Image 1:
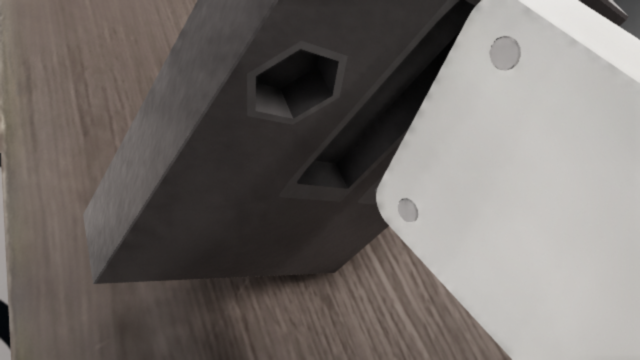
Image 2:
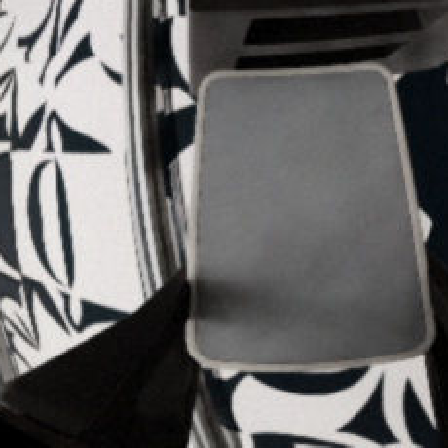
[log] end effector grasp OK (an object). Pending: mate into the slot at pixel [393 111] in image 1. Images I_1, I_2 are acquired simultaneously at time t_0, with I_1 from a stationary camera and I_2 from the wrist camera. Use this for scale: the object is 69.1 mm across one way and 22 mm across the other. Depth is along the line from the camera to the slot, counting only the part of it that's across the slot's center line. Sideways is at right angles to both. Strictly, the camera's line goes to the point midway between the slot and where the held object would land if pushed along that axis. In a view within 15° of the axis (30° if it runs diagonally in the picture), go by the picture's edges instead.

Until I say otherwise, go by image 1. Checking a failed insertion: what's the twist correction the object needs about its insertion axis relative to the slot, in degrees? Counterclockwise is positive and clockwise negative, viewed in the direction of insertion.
-15°
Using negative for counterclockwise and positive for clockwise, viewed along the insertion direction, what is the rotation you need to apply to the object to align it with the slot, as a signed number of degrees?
+15°
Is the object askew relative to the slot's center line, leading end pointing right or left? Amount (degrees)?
Left, 15°
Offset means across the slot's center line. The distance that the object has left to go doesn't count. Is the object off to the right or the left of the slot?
It's off to the right.
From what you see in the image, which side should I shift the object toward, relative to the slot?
The left
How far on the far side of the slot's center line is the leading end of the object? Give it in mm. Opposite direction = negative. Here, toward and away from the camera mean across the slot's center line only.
-4
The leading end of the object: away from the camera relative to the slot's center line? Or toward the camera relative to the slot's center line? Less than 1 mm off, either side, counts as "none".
Toward
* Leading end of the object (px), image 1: (442, 103)
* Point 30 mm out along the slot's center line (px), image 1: (443, 199)
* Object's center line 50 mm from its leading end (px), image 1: (604, 243)
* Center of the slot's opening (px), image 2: (322, 59)
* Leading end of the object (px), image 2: (296, 80)
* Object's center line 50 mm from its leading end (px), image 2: (303, 211)
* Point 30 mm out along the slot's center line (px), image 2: (336, 132)
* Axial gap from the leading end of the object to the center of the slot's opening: 8 mm
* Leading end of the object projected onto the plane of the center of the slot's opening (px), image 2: (293, 60)
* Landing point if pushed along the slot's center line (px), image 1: (427, 80)
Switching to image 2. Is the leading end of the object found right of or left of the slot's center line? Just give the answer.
Left
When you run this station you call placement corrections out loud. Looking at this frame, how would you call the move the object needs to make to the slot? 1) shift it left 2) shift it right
2
